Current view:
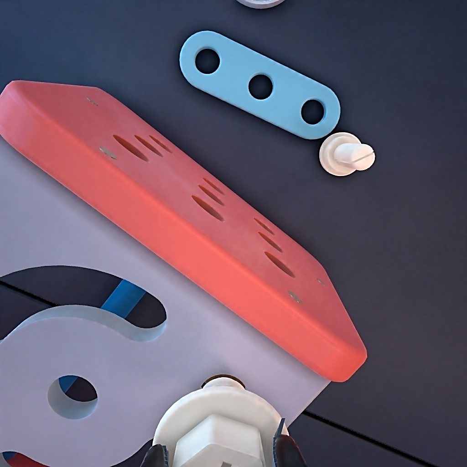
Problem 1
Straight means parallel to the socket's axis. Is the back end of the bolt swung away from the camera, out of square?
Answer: No
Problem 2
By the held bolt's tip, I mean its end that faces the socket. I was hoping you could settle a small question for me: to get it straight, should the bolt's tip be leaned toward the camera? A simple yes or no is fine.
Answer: Yes
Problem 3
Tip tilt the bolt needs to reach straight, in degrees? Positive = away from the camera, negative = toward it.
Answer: -4°
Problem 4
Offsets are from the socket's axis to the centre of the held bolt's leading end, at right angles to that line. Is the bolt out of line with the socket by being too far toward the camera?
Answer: Yes
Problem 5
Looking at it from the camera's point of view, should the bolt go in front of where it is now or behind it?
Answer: behind
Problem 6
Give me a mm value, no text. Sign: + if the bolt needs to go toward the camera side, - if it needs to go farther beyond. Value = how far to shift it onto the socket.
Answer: -4.0
